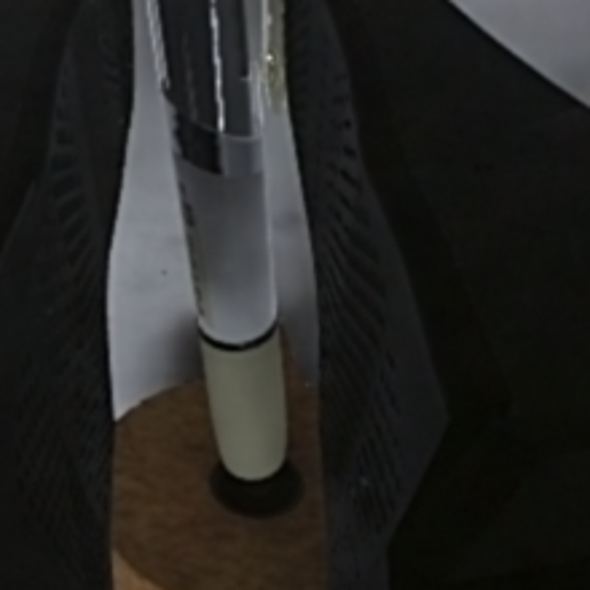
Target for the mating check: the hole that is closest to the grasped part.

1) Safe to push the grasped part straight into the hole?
Not yet. Tilt the grasped part's rear end 8 deg right and 11 deg to the far side, pivoting on its leading end. Shift the grasped part 3 mm to the far side. Then push it straight in.
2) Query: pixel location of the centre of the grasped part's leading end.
[258, 490]
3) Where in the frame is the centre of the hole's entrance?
[257, 483]
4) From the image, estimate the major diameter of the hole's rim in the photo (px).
82 px
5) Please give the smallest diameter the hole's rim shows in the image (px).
60 px
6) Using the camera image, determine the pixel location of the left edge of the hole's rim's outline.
[216, 476]
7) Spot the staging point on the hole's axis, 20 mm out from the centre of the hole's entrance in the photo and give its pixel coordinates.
[271, 417]
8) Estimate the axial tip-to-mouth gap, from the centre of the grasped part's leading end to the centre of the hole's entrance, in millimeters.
1 mm
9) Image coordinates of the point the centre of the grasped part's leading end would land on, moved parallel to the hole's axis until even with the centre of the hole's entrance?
[257, 494]
